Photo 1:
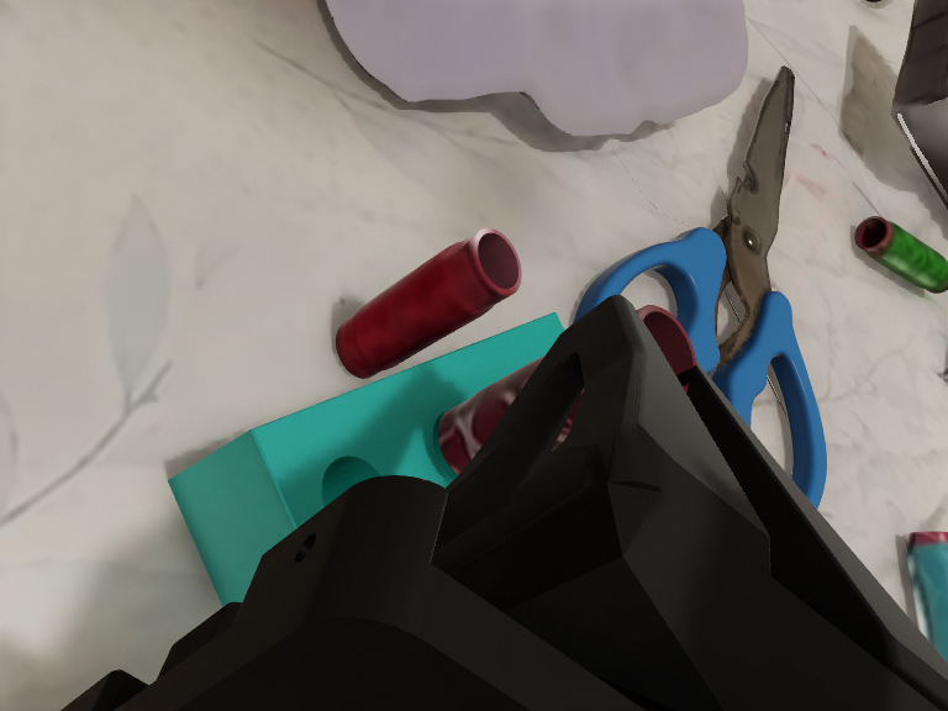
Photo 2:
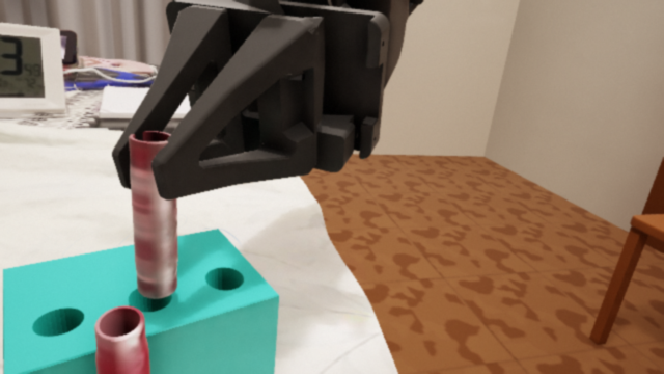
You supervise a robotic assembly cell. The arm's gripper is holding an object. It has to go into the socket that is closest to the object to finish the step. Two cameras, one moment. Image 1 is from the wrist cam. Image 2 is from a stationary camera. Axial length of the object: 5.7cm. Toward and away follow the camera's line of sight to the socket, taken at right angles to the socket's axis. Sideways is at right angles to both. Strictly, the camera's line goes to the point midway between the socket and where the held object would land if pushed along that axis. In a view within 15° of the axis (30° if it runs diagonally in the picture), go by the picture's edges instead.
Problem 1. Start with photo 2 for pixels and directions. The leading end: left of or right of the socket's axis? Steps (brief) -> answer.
Leading end at (157, 287), socket at (150, 297)
Gap along the axis ≈ 3.9 mm
Pushed straight in, it lands at (158, 296)
Its miss has a component of 7.8 px right
Scale that way ≈ 2.97 px/mm
Offset = 7.8 / 2.97 = 2.6 mm
Answer: right

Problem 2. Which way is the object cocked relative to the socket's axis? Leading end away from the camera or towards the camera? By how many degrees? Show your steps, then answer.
Leading end at (157, 287)
50 mm back along its center line: (152, 157)
If it were straight, that would be at (150, 156)
The difference has a component of 1.0 px towards the camera
At about 0.93 px/mm, that's 1.0 / 0.93 = 1.1 mm
Its back end leans asin(1.1 / 50) = 1° that way, so its leading end points away from the camera
Answer: 1° away

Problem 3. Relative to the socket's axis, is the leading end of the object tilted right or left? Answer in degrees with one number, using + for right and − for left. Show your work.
Leading end at (157, 287)
50 mm back along its center line: (152, 157)
If it were straight, that would be at (150, 156)
The difference has a component of 1.8 px right
At about 3.34 px/mm, that's 1.8 / 3.34 = 0.5 mm
Its back end leans asin(0.5 / 50) = 1° that way, so its leading end points left
Answer: -1

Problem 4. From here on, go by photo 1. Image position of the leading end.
(464, 445)

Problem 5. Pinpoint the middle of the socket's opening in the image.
(463, 448)

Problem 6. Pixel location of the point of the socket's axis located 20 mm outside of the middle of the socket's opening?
(524, 422)

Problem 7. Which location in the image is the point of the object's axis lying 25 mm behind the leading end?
(542, 408)

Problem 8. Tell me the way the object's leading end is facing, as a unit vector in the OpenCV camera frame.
[-0.58, 0.34, 0.74]

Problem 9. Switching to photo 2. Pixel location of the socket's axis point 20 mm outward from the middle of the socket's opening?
(147, 249)

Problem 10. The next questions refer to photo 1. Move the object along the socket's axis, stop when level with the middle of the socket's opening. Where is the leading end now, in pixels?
(453, 450)
